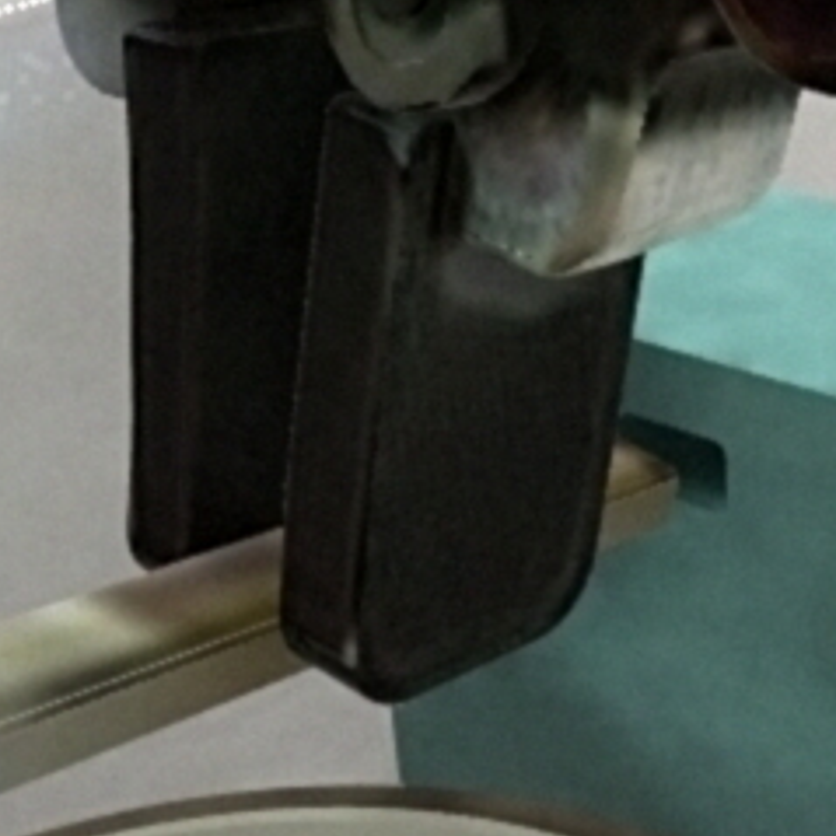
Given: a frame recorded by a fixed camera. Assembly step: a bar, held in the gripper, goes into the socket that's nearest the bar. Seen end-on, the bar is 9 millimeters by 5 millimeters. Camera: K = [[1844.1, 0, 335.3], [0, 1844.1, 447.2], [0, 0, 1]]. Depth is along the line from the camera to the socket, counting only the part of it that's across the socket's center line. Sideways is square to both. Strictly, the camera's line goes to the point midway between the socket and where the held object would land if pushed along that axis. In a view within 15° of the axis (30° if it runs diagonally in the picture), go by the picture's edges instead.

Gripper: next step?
Tilt the bar's tail end 7° down in the image and 7° away from the camera, pivoting on its leading end. Roll it 11° counterclockwise, as seen from its tail end. Move the bar 1 mm down in the image and 1 mm away from the camera. Then guide it straight in.
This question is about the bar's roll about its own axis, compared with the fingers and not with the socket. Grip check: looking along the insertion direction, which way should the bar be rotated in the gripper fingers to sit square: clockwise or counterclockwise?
Counterclockwise
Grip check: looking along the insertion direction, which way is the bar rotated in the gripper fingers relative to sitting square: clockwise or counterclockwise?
Clockwise
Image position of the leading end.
(630, 472)
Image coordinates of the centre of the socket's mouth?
(672, 462)
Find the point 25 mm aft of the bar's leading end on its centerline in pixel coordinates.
(393, 560)
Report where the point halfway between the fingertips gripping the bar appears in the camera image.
(362, 603)
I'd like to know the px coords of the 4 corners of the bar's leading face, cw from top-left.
(592, 418), (684, 471), (669, 528), (578, 474)
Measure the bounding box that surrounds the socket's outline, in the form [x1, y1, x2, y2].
[618, 409, 727, 517]
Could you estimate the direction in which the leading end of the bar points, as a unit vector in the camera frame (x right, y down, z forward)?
[0.73, -0.22, 0.64]
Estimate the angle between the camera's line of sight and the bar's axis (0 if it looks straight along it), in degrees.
42
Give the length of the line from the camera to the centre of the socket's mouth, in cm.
14.5 cm
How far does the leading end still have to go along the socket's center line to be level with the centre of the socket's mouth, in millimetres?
5 mm
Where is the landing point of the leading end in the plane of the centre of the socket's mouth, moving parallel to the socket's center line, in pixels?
(675, 445)
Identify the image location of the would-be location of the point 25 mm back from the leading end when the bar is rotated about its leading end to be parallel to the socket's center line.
(393, 615)
